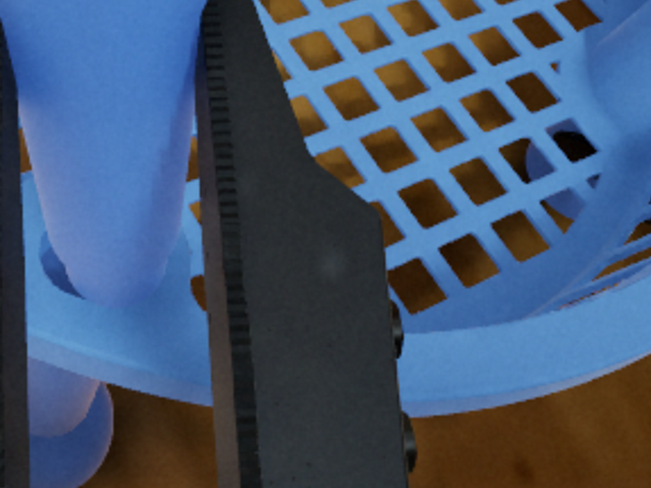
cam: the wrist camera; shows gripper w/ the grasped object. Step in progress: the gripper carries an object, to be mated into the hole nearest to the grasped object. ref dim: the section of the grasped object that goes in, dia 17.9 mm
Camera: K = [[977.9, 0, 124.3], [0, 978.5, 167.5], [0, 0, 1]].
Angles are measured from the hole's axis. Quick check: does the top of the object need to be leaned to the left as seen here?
No.
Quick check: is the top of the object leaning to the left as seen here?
Yes.
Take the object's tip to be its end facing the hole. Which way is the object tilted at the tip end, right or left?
Right
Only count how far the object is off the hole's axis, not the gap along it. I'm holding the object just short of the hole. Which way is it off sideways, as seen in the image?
Right.
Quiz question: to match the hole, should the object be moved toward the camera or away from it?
Away from it
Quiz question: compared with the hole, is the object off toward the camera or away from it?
Toward it
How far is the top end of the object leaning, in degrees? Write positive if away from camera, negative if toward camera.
-11°
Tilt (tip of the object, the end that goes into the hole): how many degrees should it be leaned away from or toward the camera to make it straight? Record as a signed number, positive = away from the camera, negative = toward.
-11°
